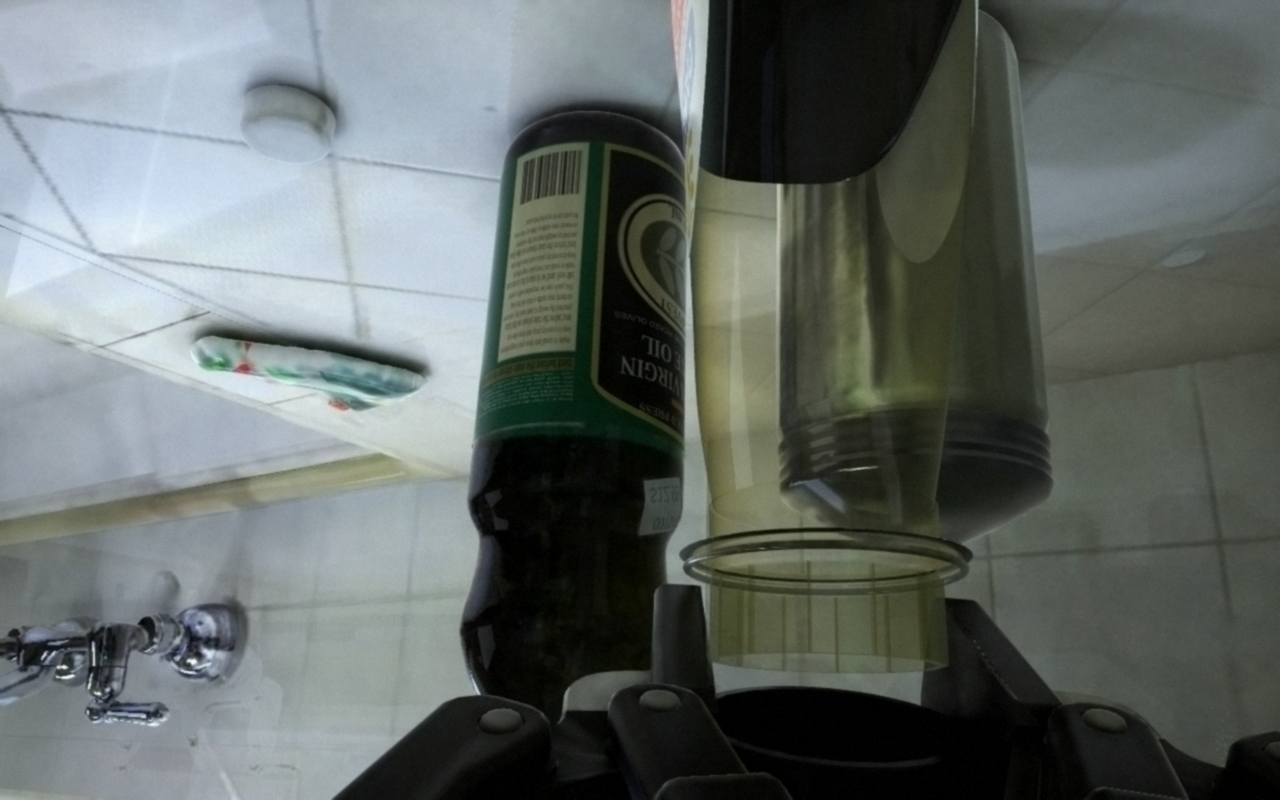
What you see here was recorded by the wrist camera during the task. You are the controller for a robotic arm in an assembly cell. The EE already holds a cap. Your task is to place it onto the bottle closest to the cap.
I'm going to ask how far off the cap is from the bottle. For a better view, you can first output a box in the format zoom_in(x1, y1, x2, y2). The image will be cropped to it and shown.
zoom_in(640, 320, 1120, 800)
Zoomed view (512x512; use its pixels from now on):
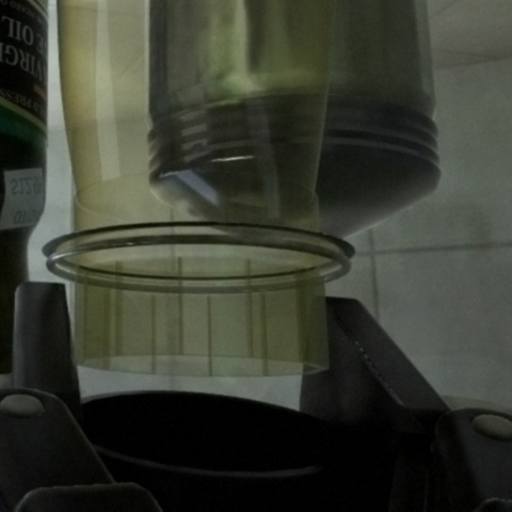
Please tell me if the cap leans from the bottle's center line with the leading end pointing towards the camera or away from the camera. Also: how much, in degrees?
17 degrees towards
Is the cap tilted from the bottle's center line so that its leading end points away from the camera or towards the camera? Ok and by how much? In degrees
17 degrees towards
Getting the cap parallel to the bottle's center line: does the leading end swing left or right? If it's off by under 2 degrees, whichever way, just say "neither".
Left
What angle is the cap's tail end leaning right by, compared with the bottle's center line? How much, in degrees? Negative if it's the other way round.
-4
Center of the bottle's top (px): (197, 367)
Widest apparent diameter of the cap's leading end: 308 px
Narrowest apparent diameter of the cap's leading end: 83 px
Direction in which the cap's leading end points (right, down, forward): [0.05, -1.00, 0.03]
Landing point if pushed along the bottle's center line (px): (199, 367)
